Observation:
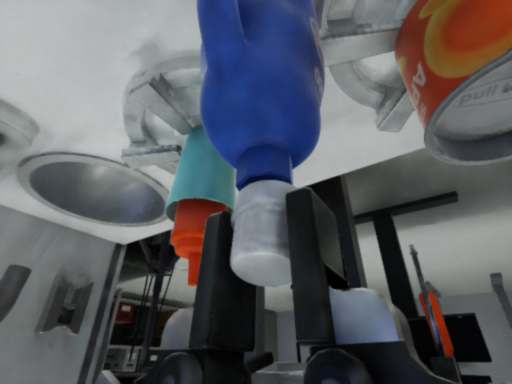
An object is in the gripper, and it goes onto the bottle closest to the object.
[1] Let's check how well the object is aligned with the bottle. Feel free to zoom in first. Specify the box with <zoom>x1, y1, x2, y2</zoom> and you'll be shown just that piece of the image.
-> <zoom>220, 140, 390, 310</zoom>
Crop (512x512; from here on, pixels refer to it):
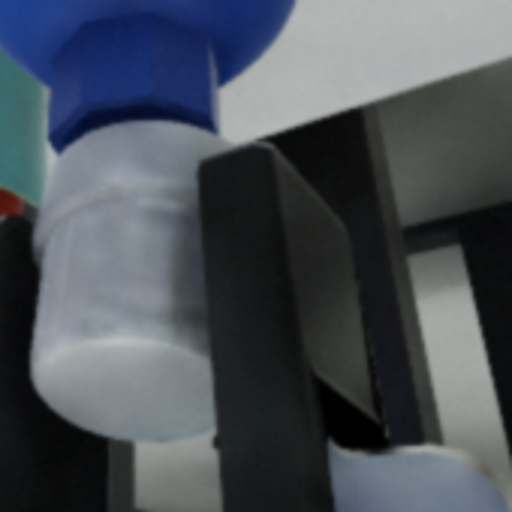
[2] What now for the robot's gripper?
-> Swing the object's tail end 7° right and 16° away from the camera, pivoting on its leading end. Move the object 2.3 mm left and 1.7 mm toward the camera. Then slide it straight on.
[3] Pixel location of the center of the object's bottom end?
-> [158, 202]
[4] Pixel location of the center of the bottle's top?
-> [136, 146]
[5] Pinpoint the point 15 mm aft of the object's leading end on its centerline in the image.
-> [142, 315]
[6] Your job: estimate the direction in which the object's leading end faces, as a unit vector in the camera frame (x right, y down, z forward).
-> [0.14, -0.68, 0.72]
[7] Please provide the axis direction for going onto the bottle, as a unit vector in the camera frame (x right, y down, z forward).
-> [0.01, -0.86, 0.52]
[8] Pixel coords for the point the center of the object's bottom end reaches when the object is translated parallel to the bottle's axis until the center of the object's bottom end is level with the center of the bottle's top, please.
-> [156, 154]
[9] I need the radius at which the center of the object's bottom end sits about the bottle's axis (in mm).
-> 2.9 mm
